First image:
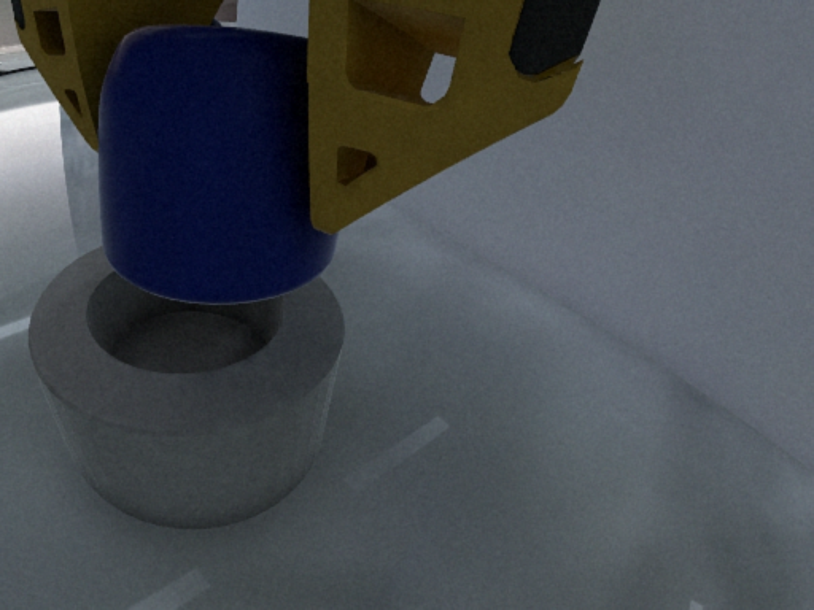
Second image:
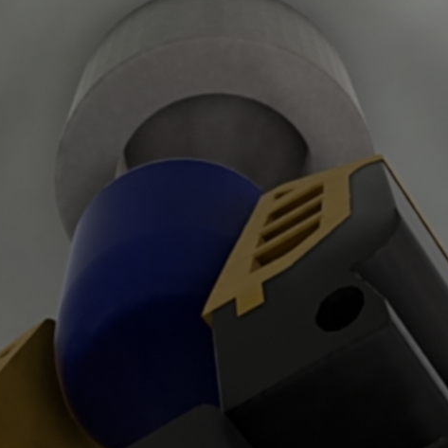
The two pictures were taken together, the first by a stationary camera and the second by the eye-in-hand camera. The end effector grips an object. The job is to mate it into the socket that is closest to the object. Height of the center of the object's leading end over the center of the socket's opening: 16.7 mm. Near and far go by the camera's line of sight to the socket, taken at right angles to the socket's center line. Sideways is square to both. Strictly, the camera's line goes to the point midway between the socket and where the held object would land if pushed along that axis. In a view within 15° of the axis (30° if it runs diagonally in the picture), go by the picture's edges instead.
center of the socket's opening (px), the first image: [184, 300]
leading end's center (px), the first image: [219, 244]
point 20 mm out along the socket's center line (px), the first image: [185, 214]
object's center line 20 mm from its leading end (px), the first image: [227, 138]
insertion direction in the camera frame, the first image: [-0.26, 0.82, 0.52]
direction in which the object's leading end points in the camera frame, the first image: [-0.24, 0.83, 0.50]
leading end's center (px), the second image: [180, 250]
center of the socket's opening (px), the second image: [216, 186]
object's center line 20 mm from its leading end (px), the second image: [180, 314]
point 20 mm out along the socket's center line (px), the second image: [217, 238]
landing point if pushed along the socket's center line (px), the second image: [183, 206]
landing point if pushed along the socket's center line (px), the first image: [216, 316]
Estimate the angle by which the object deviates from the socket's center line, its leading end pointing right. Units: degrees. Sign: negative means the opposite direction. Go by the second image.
-2
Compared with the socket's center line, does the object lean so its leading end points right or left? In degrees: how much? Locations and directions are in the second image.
2° left
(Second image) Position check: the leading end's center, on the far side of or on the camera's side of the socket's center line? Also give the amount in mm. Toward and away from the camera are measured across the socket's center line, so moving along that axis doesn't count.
5.2 mm to the far side
